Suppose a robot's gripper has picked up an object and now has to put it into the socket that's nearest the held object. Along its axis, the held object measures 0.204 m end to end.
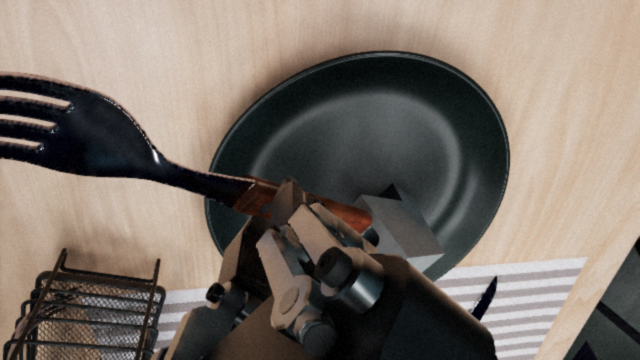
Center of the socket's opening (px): (363, 242)
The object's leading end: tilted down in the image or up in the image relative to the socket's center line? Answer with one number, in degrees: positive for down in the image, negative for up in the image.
6
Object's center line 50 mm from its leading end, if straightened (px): (308, 222)
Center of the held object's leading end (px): (360, 224)
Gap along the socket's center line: 3.6 mm
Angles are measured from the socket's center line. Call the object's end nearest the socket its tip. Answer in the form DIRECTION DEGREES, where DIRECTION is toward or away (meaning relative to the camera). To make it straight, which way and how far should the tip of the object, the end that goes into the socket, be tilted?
toward 2
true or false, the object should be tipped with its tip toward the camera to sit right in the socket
true
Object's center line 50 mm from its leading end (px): (312, 211)
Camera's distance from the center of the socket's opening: 24.7 cm
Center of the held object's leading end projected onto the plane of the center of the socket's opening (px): (363, 224)
